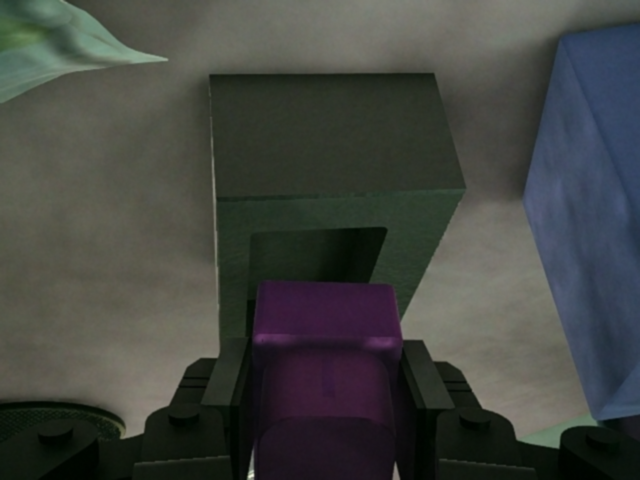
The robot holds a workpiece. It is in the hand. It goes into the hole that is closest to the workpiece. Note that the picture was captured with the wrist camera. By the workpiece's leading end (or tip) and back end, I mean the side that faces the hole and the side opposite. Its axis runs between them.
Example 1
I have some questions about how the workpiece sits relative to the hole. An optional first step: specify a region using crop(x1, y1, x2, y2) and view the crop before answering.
crop(140, 110, 510, 480)
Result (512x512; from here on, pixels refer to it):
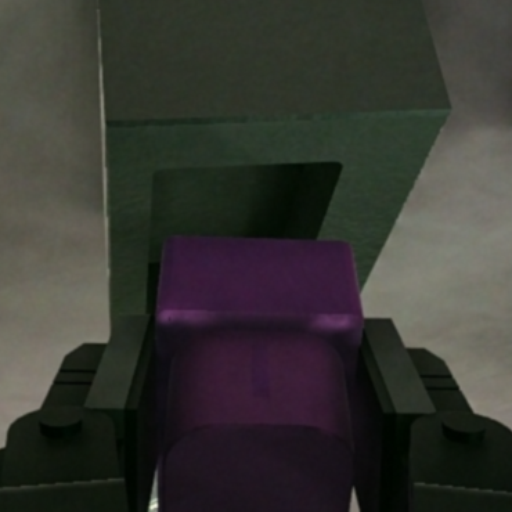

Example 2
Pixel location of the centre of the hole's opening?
x=231, y=256

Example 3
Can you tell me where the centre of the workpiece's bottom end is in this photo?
x=249, y=383

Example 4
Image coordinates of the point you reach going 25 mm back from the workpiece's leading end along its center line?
x=251, y=500

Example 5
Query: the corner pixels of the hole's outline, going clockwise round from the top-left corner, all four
x=152, y=169, x=345, y=161, x=287, y=319, x=144, y=329

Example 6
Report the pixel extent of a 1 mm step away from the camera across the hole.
2.4

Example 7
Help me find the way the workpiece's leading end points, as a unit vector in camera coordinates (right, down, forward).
[-0.01, -0.53, 0.85]

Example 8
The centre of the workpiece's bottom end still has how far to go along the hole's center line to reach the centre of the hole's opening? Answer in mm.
24.9 mm

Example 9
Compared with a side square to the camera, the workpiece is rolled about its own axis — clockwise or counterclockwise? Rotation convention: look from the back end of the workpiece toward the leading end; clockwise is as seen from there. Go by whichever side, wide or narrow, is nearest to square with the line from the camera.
clockwise

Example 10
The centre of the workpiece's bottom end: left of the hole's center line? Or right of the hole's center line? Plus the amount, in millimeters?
right, 0.5 mm

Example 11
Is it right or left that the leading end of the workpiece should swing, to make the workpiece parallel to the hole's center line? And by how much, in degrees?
left, 5°

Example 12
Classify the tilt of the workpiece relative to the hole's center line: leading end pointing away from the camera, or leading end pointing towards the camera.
away

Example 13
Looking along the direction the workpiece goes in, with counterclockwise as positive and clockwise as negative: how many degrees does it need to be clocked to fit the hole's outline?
-2°

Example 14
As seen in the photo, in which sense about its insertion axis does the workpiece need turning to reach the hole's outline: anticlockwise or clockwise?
clockwise
